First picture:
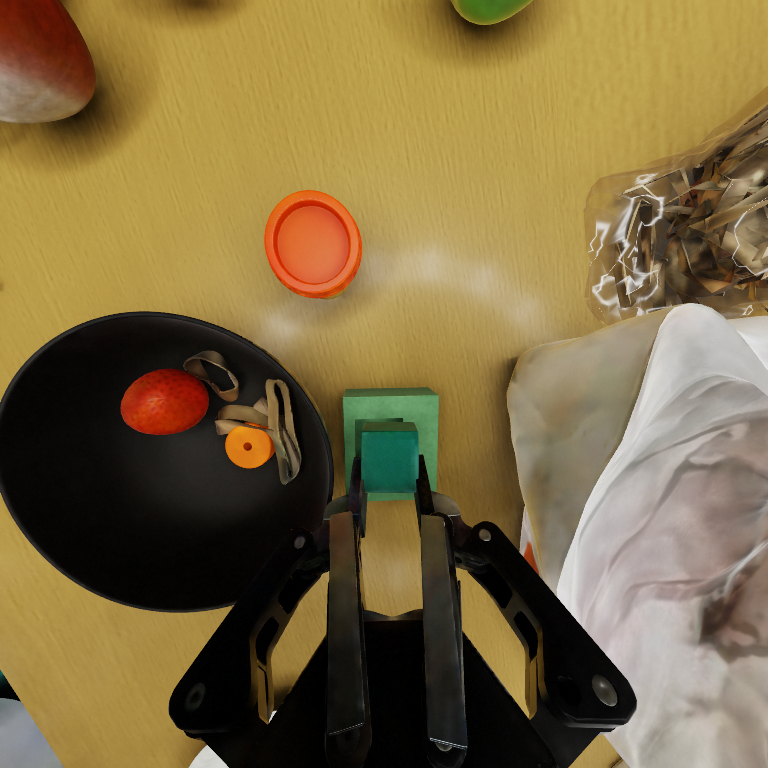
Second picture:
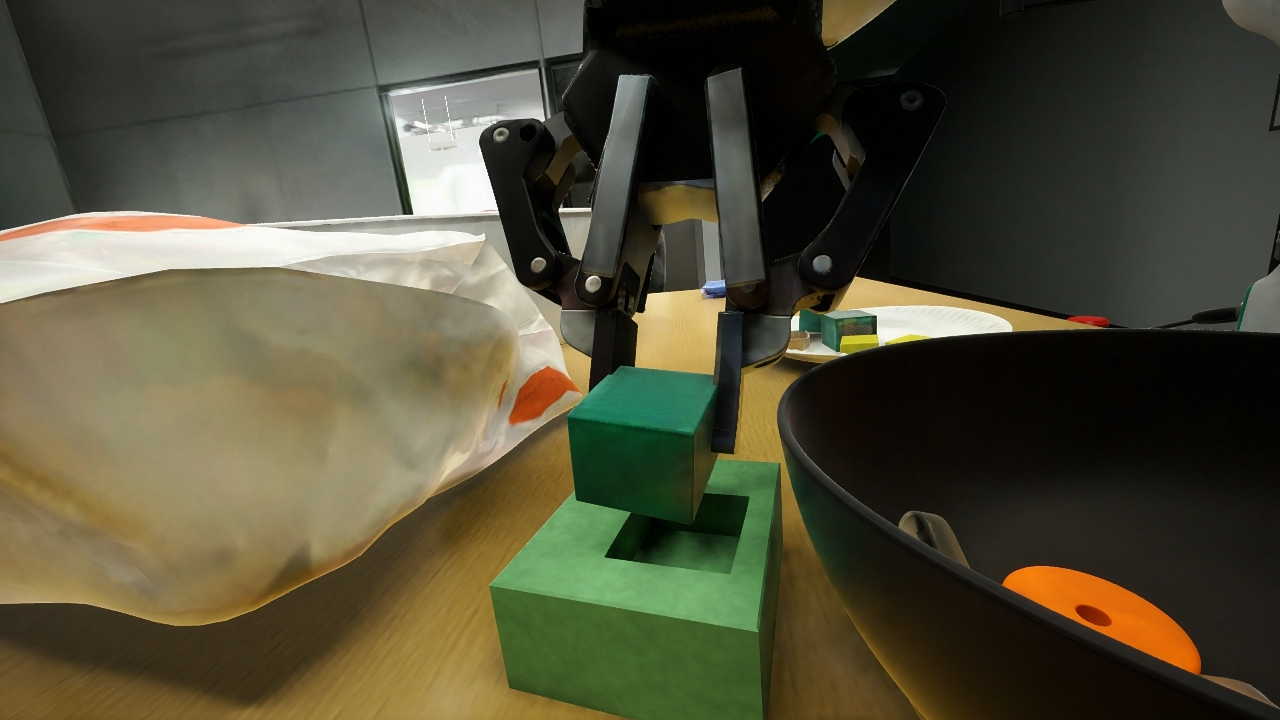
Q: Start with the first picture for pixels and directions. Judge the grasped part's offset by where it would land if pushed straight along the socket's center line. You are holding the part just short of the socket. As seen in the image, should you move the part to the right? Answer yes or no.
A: No

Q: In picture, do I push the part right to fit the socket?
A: No

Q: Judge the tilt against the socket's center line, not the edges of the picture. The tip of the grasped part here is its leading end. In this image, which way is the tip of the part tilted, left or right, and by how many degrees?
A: Right, 6 degrees

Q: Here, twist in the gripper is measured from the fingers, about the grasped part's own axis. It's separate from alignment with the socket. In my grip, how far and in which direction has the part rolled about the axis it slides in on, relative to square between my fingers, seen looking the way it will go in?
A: 3° clockwise

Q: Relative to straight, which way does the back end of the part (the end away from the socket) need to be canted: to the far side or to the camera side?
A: Far side

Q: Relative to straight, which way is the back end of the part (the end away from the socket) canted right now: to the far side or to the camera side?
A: Camera side

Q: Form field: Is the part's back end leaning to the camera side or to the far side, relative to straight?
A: The back end leans 6° to the camera side.

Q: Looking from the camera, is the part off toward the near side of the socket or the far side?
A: Near side
